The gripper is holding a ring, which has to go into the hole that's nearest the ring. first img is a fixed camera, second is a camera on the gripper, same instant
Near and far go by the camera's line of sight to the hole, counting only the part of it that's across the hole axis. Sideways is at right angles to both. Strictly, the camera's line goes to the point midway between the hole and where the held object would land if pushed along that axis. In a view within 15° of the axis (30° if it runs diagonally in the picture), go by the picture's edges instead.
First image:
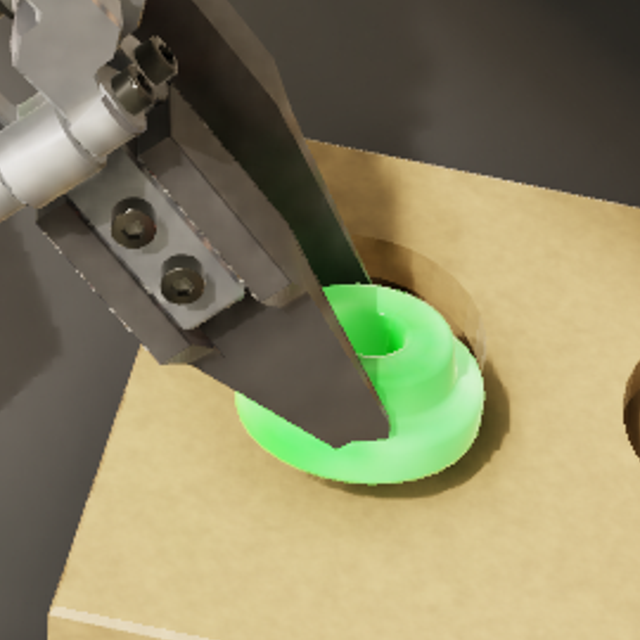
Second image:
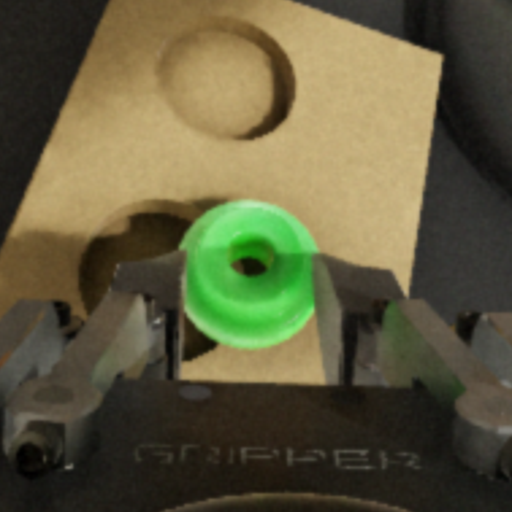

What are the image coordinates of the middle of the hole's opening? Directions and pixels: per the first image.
(348, 334)

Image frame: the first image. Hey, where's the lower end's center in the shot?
(357, 410)

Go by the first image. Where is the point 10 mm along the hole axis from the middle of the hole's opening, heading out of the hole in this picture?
(354, 284)

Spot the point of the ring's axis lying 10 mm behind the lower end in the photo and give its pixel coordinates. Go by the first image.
(365, 349)

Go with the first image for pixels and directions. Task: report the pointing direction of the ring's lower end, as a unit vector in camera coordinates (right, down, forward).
[-0.14, 0.83, 0.54]

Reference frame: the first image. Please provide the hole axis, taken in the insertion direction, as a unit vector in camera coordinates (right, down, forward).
[-0.11, 0.70, 0.71]

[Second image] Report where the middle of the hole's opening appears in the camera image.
(162, 277)

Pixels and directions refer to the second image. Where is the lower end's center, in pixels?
(247, 277)

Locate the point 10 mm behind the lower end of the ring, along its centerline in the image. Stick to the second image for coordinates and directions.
(249, 258)

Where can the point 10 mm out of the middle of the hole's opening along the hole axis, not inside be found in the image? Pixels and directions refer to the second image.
(171, 261)

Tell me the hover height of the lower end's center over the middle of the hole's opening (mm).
5.4 mm

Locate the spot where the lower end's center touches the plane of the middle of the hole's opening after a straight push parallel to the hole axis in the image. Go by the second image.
(242, 285)

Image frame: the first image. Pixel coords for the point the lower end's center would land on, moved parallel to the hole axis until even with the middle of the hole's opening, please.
(353, 437)

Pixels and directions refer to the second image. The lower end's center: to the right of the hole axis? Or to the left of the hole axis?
Right

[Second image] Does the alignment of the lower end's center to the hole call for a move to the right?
No

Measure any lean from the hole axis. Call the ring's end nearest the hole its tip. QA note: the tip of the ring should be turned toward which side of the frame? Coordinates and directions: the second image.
Left

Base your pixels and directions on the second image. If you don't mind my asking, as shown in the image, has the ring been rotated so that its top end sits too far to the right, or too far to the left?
Its top end sits 12° too far to the left.
